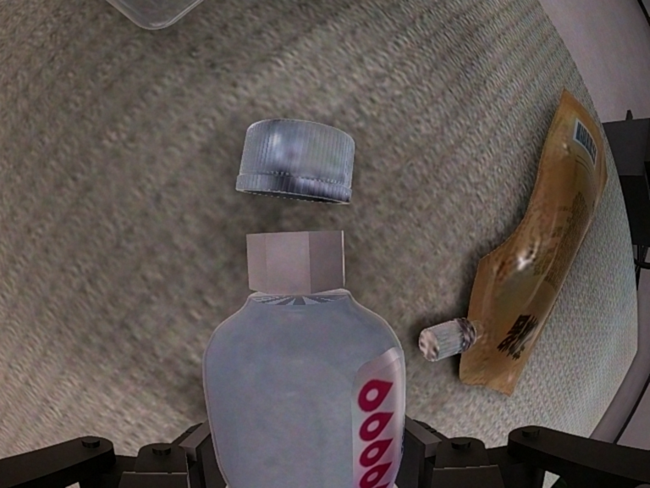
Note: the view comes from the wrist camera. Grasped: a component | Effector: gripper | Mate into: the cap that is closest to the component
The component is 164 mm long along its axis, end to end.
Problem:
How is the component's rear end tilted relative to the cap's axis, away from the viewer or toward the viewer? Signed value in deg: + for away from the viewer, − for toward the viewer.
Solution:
-5

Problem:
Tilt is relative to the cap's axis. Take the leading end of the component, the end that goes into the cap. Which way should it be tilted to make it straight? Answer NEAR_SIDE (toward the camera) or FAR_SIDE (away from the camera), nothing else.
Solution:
NEAR_SIDE

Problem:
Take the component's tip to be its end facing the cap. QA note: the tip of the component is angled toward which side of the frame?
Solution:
Left

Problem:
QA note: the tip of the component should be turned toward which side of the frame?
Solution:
Right

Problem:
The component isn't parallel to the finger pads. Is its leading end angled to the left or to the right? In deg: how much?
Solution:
1 deg left

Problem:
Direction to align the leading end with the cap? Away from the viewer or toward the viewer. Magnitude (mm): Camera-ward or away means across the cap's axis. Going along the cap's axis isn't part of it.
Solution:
Hard to tell from this view: somewhere between 0.0 mm and 28.0 mm away. A closer look or another angle would help.
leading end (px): (296, 232)
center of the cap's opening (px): (292, 196)
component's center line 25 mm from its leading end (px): (300, 327)
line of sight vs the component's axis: 90 deg
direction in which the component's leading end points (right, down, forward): [-0.03, -1.00, -0.04]
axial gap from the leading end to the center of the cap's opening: 9.1 mm
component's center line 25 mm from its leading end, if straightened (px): (285, 324)
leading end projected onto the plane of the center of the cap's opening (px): (301, 196)
